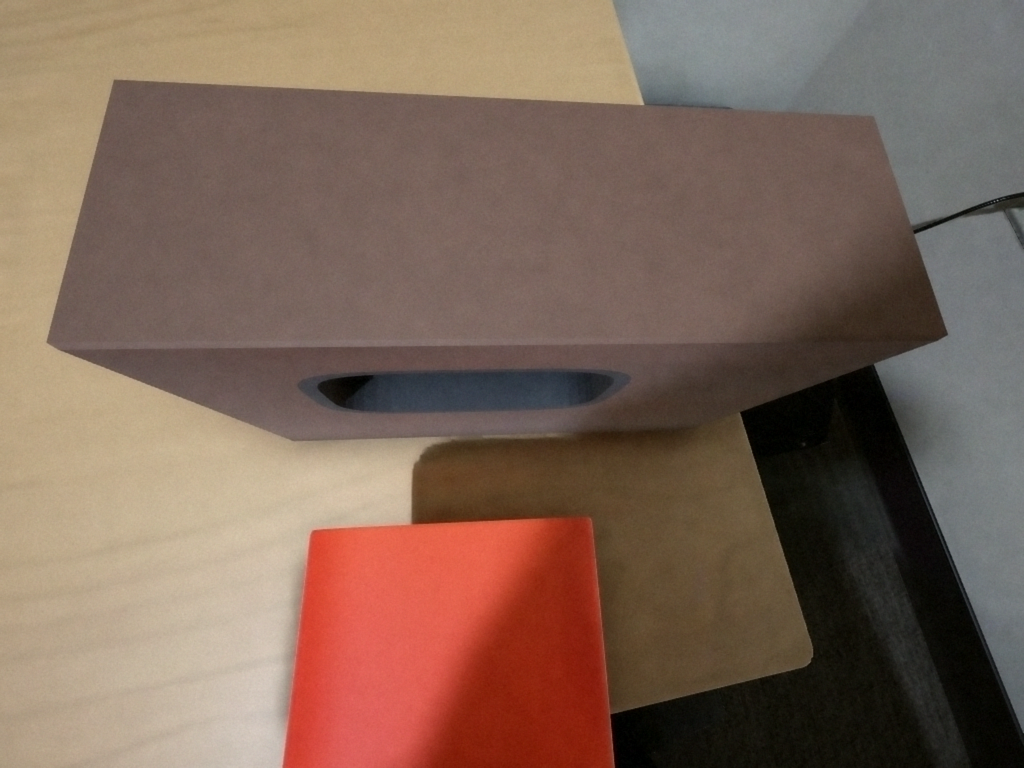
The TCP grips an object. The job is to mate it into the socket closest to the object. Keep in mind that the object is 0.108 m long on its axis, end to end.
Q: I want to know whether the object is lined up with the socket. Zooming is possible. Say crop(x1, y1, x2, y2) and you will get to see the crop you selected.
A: crop(200, 178, 790, 768)
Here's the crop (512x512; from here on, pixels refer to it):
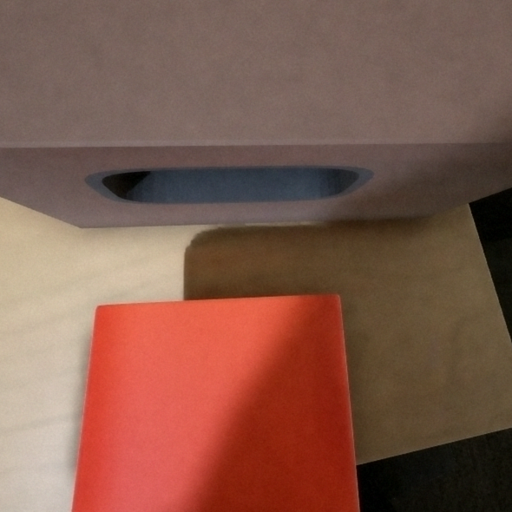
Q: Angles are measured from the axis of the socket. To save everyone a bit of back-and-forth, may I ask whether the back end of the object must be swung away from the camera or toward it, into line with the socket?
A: Away
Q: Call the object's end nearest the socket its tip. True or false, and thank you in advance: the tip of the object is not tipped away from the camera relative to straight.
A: False
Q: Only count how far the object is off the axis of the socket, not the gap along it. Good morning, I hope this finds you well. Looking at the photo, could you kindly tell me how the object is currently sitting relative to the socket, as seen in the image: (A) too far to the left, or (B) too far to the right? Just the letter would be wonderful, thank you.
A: A
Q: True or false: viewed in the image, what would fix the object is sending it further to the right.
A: True
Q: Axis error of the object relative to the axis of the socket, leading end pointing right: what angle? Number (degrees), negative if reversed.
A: 1
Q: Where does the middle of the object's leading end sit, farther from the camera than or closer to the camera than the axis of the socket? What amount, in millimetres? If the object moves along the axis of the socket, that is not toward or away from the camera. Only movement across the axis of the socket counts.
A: farther, 5 mm
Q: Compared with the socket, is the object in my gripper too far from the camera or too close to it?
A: It's too far from the camera.
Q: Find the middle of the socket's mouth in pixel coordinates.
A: [234, 187]
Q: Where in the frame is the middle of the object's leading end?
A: [222, 299]
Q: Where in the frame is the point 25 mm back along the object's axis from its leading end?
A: [221, 468]
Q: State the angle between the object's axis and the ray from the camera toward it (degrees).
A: 87°
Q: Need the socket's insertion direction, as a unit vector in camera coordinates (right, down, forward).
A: [-0.05, -0.96, 0.27]
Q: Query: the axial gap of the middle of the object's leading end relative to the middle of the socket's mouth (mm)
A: 19 mm
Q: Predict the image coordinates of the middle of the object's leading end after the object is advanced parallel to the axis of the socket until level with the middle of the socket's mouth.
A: [220, 194]
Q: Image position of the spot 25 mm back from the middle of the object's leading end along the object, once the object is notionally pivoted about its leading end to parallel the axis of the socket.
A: [224, 462]
